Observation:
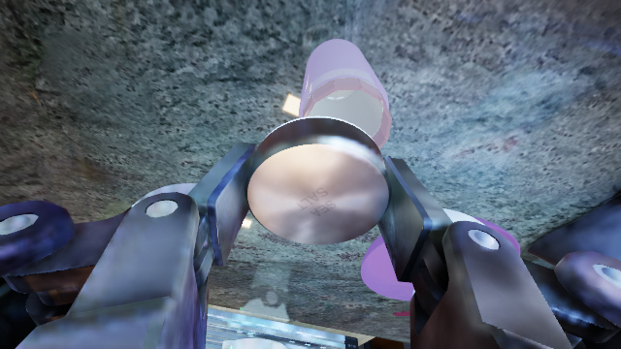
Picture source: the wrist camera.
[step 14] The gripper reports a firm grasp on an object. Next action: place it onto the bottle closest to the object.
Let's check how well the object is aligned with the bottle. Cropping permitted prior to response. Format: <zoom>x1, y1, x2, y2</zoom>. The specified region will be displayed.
<zoom>160, 0, 420, 260</zoom>
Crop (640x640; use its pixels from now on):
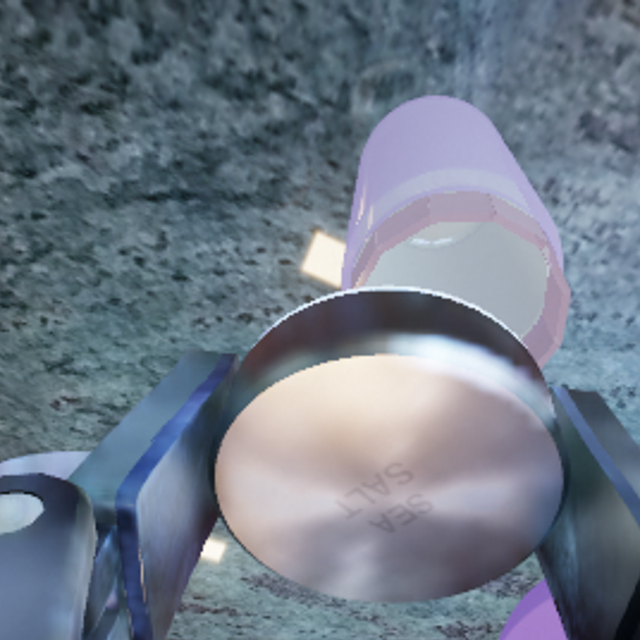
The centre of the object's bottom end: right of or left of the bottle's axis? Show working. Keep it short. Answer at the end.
Leading end at (387, 431), bottle at (457, 321)
Gap along the axis ≈ 26.9 mm
Pushed straight on, it lands at (389, 336)
Its miss has a component of 68.8 px left
Scale that way ≈ 5.69 px/mm
Offset = 68.8 / 5.69 = 12.1 mm
Answer: Left
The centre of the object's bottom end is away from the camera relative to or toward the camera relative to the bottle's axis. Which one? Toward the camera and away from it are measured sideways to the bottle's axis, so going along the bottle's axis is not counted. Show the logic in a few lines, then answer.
Leading end at (387, 431), bottle at (457, 321)
Gap along the axis ≈ 26.9 mm
Pushed straight on, it lands at (389, 336)
Its miss has a component of 8.0 px away from the camera
Scale that way ≈ 5.01 px/mm
Offset = 8.0 / 5.01 = 1.6 mm
Answer: Away
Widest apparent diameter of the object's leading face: 318 px
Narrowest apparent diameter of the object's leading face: 250 px
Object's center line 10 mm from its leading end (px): (387, 480)
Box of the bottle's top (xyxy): [348, 211, 569, 409]
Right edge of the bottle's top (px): (570, 310)
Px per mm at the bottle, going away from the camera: 5.1
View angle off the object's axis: 39 deg
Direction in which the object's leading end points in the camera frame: [0.03, -0.63, 0.78]
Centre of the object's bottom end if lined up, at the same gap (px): (473, 415)
